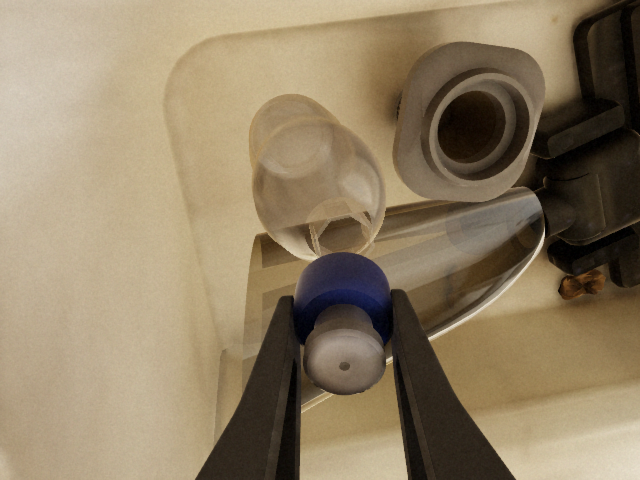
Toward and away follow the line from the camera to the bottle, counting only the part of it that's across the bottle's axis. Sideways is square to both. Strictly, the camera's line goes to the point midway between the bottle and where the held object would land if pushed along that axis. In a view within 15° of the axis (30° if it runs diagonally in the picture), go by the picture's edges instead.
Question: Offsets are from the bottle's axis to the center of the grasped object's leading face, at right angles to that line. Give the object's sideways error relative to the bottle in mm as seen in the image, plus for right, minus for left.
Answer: -7 mm

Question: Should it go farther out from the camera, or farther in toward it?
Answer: Farther in toward the camera, 2 mm.

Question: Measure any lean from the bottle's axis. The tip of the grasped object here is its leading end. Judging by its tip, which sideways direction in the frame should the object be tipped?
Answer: Left

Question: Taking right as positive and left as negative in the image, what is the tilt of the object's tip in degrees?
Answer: 10°

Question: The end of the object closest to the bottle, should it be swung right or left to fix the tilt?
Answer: It should be swung left.
